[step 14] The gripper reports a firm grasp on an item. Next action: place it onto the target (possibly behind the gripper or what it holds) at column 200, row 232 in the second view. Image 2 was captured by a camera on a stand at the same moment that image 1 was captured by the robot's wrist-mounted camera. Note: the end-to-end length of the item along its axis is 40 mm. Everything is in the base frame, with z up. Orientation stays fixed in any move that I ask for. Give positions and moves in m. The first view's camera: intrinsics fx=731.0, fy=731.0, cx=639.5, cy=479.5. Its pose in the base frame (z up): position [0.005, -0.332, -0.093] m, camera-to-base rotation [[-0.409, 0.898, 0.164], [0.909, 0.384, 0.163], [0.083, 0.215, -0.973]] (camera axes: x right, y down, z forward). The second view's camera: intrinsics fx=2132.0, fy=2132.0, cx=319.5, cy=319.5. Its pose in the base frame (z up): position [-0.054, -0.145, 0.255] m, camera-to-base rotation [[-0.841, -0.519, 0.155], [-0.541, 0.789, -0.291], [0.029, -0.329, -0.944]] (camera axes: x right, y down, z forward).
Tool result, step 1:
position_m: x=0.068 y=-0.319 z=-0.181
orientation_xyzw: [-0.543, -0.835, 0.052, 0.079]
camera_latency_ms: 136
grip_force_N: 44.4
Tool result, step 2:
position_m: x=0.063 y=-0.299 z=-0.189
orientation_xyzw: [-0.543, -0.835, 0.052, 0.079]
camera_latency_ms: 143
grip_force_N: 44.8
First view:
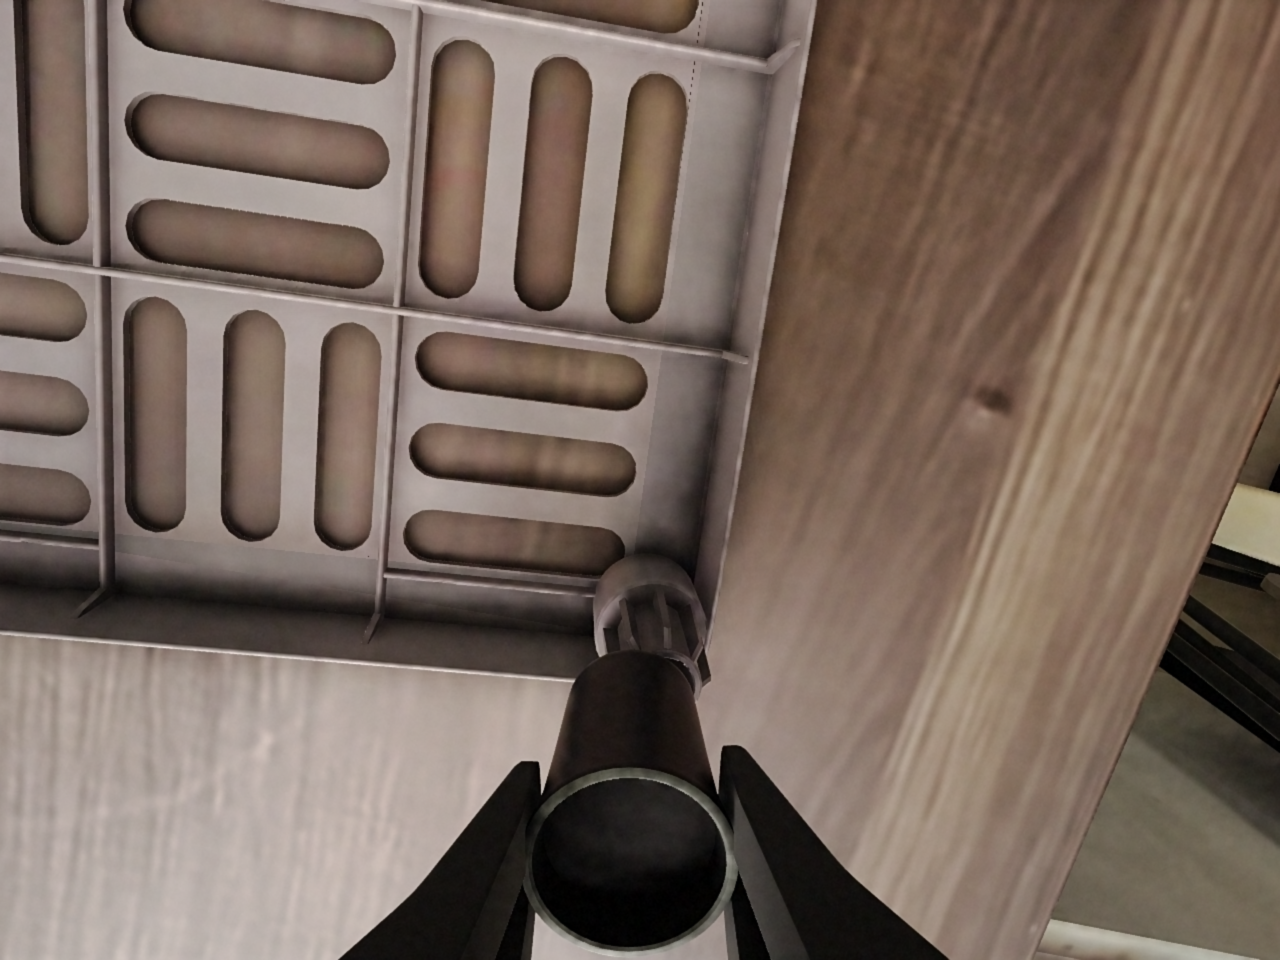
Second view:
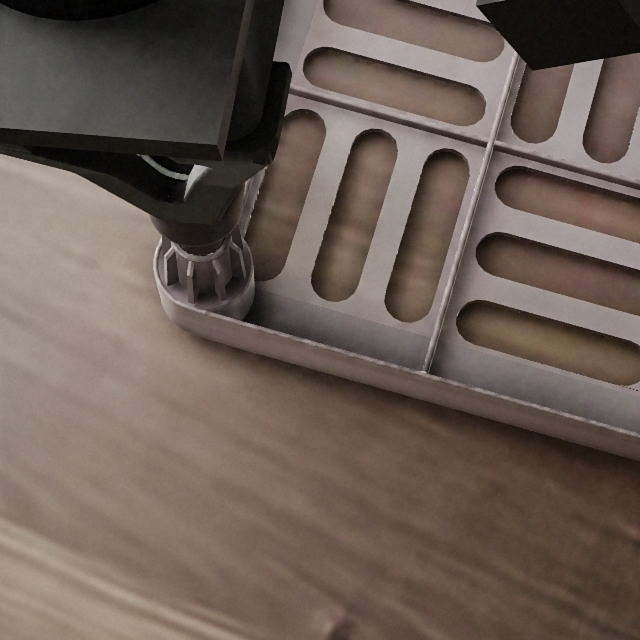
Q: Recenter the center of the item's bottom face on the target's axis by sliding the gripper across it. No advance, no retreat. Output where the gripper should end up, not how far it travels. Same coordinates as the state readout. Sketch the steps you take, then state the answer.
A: Now at x=0.063 y=-0.299 z=-0.189
Move by x=-0.005 y=0.004 z=0.000
x: 0.063 - 0.005 = 0.058
y: -0.299 + 0.004 = -0.295
z: -0.189 + 0.000 = -0.189
Final answer: x=0.058 y=-0.295 z=-0.189
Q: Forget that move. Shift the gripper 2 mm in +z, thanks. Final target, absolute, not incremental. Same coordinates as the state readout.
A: x=0.063 y=-0.299 z=-0.187
